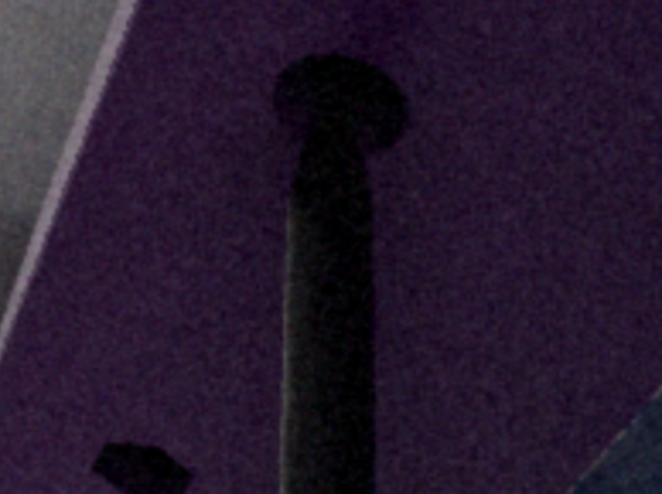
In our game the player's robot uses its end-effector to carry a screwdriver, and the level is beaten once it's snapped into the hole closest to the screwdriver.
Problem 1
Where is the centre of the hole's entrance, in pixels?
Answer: (340, 107)
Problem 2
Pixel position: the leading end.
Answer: (331, 119)
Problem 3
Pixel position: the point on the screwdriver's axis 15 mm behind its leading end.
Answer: (329, 339)
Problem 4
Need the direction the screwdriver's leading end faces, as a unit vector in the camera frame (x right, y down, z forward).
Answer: [0.04, -0.80, 0.59]
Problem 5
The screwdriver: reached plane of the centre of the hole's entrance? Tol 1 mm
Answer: yes
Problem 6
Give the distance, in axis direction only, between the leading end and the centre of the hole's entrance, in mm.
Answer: 0.7
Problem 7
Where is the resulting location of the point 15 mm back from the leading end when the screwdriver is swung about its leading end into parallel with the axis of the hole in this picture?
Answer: (267, 355)
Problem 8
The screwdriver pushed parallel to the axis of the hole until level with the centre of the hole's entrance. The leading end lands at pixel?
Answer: (334, 108)
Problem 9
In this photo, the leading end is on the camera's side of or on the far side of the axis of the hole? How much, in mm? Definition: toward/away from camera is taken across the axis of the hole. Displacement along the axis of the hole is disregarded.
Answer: 0.2 mm to the far side
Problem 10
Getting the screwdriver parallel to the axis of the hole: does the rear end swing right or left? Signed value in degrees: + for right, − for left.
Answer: -10
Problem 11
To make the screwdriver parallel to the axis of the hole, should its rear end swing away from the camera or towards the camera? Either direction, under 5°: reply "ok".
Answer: away
